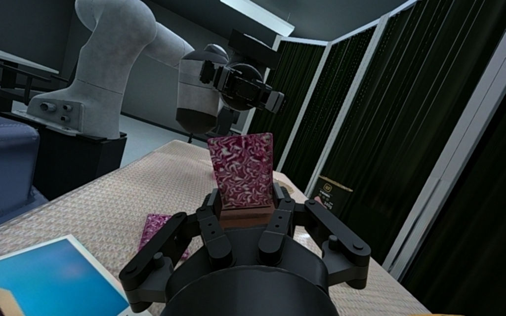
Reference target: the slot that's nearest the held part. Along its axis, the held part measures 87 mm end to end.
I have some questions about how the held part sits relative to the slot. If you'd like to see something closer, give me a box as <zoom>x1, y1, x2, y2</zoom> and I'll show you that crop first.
<zoom>190, 120, 300, 230</zoom>
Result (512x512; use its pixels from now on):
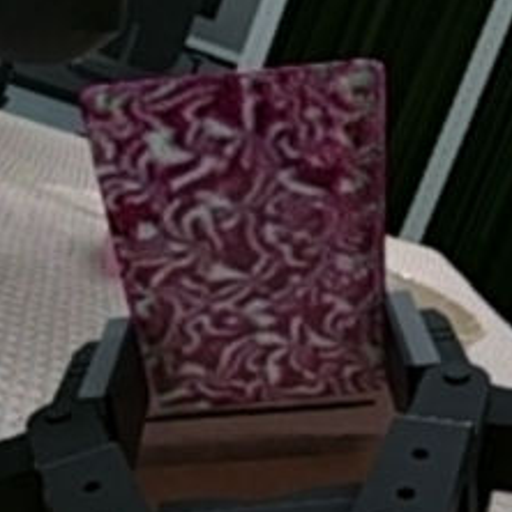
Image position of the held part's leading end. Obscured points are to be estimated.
(270, 400)
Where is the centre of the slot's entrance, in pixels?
(258, 411)
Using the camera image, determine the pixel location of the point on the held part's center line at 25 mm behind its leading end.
(260, 323)
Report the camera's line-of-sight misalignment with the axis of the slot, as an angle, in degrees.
34
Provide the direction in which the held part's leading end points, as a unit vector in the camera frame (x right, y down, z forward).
[0.07, 0.84, 0.53]
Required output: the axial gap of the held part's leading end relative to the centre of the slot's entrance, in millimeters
6.4
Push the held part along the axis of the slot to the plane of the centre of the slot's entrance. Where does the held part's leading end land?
(271, 416)
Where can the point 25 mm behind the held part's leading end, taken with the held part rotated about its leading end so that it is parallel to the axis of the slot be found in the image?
(266, 334)
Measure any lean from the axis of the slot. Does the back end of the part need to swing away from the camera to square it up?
No
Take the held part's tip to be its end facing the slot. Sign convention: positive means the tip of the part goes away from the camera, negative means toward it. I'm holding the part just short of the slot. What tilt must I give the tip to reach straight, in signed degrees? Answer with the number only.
8
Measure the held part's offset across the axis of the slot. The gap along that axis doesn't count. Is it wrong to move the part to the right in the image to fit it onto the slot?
Yes
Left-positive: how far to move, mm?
2.9 mm
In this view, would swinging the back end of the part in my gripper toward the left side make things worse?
Yes
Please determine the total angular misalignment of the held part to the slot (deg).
8
